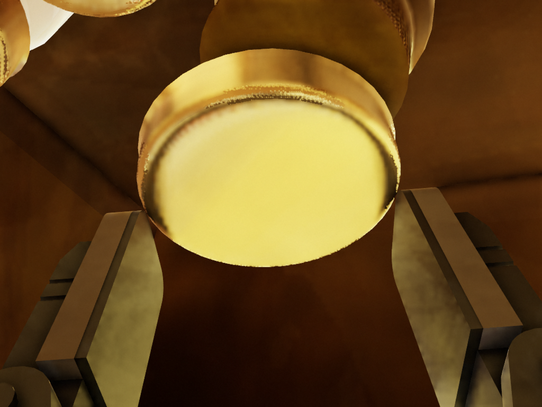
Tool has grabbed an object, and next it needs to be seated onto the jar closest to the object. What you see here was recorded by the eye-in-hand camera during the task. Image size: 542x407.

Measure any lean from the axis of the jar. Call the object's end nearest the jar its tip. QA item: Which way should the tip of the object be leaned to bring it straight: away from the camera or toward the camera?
The tip should be leaned 5° toward the camera.

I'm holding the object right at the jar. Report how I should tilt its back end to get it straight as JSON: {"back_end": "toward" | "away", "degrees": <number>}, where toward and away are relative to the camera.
{"back_end": "away", "degrees": 5}

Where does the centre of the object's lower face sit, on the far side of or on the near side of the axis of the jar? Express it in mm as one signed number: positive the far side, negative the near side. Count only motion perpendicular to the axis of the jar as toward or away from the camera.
10.4

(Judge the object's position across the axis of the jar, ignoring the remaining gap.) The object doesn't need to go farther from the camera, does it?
No, it doesn't.

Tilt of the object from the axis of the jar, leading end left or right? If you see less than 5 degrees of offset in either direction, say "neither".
left

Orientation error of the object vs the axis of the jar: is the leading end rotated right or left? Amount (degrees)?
16 degrees left
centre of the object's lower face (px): (267, 158)
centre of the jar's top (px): (300, 77)
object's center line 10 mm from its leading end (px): (270, 195)
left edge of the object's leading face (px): (138, 139)
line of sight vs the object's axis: 44 degrees
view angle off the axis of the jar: 37 degrees
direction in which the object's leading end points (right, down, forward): [-0.05, -0.76, 0.65]
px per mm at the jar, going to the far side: 4.0
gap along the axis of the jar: 14.7 mm
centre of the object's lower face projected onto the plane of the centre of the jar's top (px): (283, 112)
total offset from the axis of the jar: 10.5 mm
